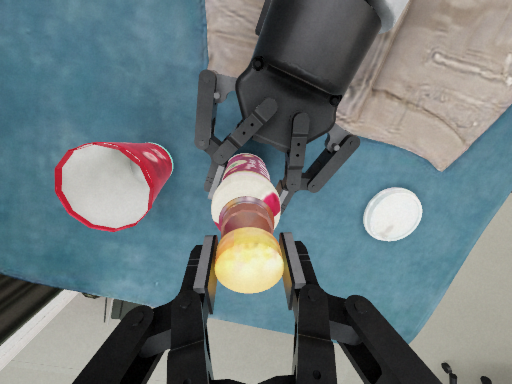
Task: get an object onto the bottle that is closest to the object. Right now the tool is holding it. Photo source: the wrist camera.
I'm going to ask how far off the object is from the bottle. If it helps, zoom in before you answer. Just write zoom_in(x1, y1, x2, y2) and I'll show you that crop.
zoom_in(190, 170, 310, 290)
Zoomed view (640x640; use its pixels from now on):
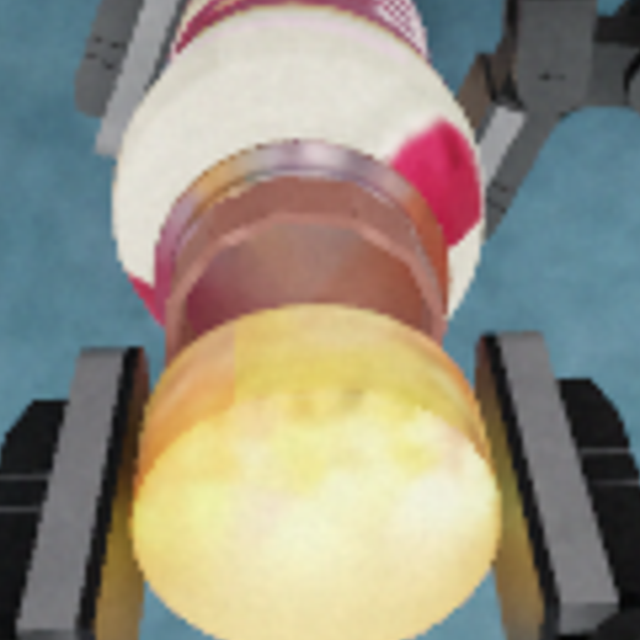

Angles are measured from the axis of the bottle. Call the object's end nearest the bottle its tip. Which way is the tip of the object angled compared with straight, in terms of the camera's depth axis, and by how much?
Toward the camera, 8°

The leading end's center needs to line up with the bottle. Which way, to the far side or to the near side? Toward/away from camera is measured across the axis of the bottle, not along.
near side

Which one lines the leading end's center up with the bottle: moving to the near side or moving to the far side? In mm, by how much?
near side, 9.4 mm
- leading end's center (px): (310, 433)
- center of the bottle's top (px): (305, 342)
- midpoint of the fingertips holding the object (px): (315, 432)
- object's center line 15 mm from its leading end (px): (313, 531)
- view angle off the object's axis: 41°
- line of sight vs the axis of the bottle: 28°
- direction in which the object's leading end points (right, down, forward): [-0.05, -0.43, 0.90]
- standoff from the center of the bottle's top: 4.4 mm
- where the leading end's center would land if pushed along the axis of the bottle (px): (309, 413)
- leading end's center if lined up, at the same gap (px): (306, 361)
